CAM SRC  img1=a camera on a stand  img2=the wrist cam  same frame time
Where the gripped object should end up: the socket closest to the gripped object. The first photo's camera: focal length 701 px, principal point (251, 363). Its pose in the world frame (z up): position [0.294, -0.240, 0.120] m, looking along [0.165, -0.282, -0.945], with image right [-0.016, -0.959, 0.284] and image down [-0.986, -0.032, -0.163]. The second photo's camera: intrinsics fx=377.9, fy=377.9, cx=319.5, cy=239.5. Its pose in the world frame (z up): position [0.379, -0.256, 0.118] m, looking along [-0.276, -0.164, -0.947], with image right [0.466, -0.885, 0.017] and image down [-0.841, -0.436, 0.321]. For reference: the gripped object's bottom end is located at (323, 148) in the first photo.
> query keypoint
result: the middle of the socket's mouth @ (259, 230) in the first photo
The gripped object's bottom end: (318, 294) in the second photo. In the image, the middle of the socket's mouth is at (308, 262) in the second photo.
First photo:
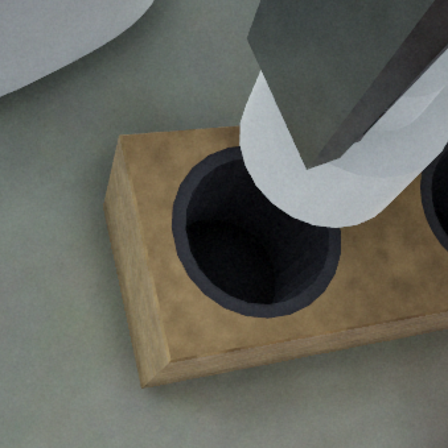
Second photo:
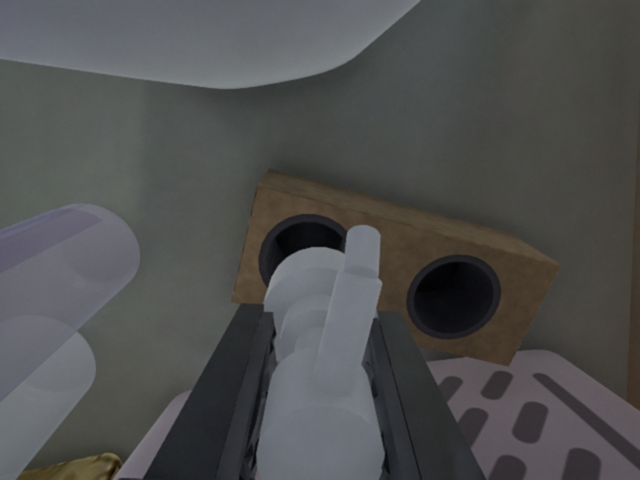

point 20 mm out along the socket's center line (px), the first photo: (298, 185)
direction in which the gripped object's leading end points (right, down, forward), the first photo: [-0.24, 0.25, 0.94]
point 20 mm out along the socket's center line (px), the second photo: (307, 291)
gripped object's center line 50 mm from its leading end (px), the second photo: (325, 445)
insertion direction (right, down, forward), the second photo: [-0.02, -0.32, 0.95]
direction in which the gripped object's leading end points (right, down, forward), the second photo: [-0.02, -0.23, 0.97]
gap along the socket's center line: 26.1 mm
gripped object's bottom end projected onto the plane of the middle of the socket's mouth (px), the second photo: (317, 256)
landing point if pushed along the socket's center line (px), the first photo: (267, 214)
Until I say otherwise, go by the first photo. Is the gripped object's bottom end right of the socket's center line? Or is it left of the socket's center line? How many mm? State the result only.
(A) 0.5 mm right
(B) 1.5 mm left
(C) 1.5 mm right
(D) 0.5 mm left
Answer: C
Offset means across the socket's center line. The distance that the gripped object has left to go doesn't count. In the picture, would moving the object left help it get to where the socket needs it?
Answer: Yes
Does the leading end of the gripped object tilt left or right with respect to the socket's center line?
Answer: right
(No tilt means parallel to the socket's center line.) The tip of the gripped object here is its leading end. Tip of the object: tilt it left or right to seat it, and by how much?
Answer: Left by 3°
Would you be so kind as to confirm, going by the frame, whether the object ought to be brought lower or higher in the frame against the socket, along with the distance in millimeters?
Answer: Lower, 3.2 mm
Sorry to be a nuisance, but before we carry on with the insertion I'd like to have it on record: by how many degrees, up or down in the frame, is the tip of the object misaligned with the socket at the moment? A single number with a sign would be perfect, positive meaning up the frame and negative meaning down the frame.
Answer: -5°
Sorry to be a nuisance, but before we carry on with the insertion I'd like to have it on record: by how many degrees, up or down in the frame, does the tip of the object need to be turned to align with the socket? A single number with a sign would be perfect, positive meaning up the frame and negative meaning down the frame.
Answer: +5°
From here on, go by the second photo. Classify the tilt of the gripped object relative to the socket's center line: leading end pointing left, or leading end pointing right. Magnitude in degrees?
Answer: 0°
